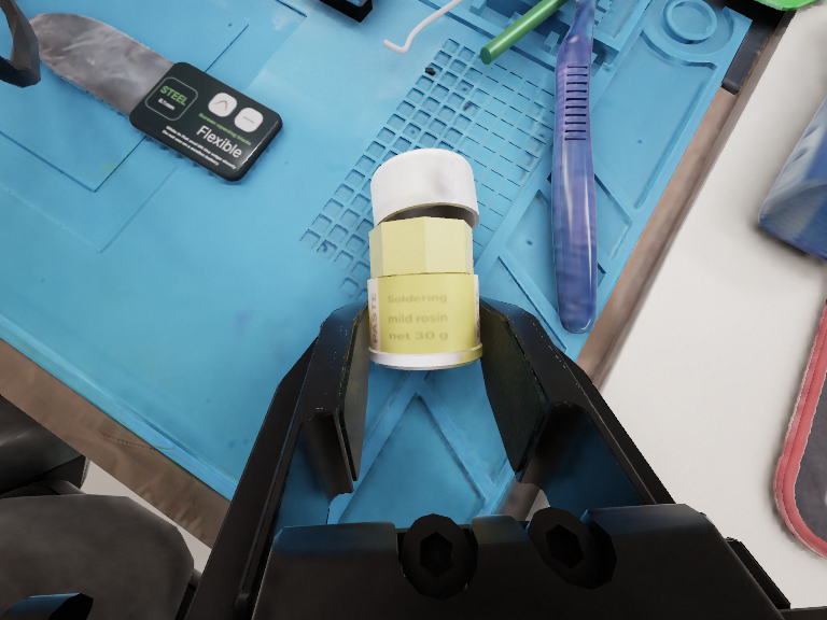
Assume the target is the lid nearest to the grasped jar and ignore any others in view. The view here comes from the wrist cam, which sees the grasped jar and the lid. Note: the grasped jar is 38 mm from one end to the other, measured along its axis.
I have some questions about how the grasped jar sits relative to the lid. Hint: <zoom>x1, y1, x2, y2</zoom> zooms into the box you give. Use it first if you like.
<zoom>310, 60, 620, 370</zoom>
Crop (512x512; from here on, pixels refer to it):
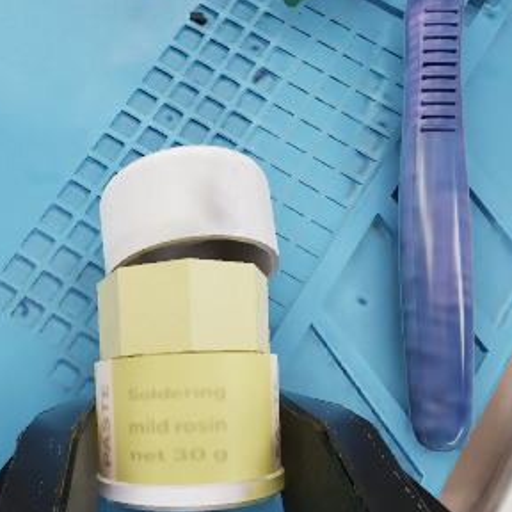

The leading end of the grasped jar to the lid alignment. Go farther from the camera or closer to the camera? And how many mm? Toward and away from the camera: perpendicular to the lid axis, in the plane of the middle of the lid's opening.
9.9 mm farther

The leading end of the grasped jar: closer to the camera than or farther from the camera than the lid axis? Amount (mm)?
9.9 mm closer

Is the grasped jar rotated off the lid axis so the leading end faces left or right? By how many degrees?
5° right

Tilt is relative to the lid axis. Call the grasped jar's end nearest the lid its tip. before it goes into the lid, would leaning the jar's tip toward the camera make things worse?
yes

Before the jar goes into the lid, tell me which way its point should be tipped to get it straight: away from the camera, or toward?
Away
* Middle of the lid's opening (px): [192, 278]
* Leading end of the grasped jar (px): [182, 280]
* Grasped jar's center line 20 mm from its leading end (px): [186, 391]
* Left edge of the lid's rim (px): [114, 289]
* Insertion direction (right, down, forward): [-0.11, -0.98, 0.15]
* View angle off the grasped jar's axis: 78°
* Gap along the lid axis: 4.4 mm
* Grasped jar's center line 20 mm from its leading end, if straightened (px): [195, 389]
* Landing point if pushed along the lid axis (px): [179, 258]
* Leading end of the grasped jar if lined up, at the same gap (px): [195, 299]
